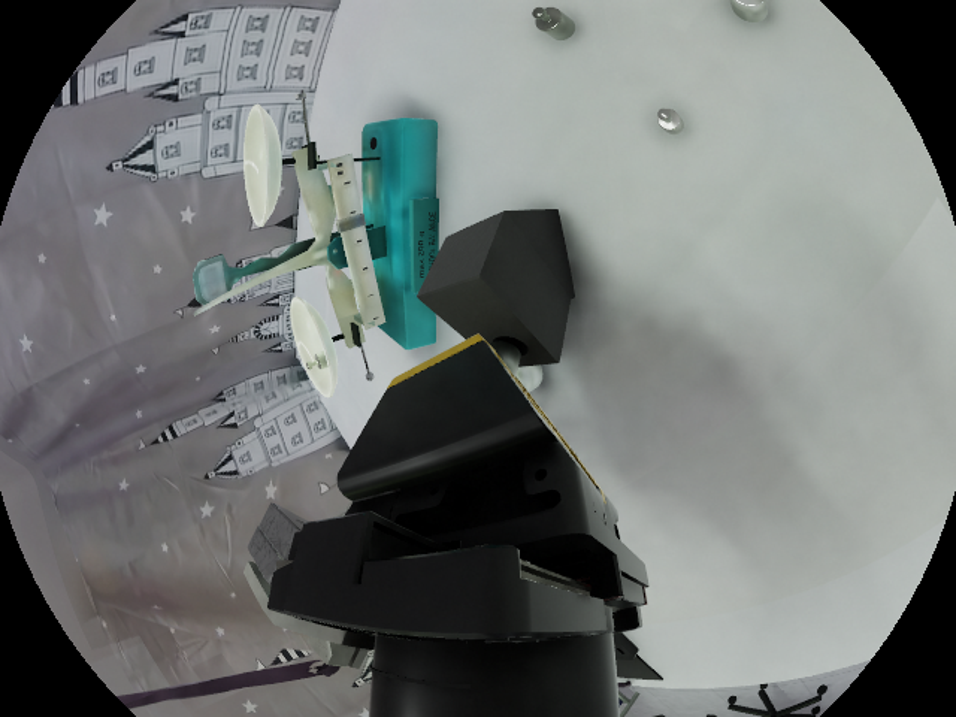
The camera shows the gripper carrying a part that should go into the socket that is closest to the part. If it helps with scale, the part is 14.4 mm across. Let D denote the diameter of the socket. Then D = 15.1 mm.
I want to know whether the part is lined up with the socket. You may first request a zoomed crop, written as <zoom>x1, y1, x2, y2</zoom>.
<zoom>420, 300, 570, 450</zoom>
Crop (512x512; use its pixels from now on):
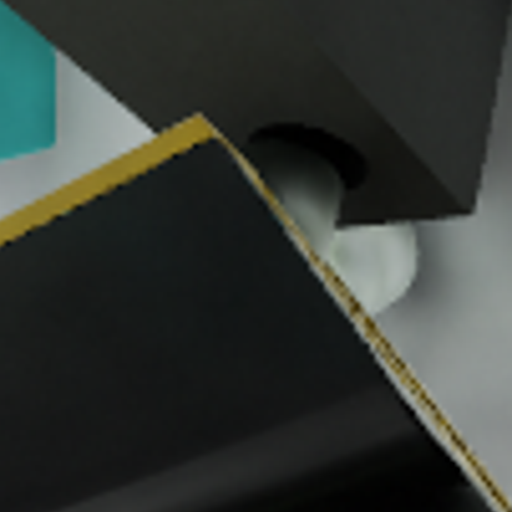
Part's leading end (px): (285, 177)
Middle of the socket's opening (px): (307, 159)
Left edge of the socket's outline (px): (246, 142)
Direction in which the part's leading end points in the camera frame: [0.27, -0.76, 0.59]
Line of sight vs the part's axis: 52°
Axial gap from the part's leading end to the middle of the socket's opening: 2.0 mm
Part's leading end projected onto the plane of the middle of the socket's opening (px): (289, 163)

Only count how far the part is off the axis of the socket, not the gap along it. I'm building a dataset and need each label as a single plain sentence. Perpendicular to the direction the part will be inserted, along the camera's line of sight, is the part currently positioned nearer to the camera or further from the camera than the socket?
It is positioned further from the camera.

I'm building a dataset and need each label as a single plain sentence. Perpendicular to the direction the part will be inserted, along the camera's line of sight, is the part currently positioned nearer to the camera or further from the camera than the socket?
It is positioned further from the camera.

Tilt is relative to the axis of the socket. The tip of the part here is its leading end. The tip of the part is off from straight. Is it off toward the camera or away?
away

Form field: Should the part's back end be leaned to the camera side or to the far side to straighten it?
The back end should be leaned 10° to the far side.
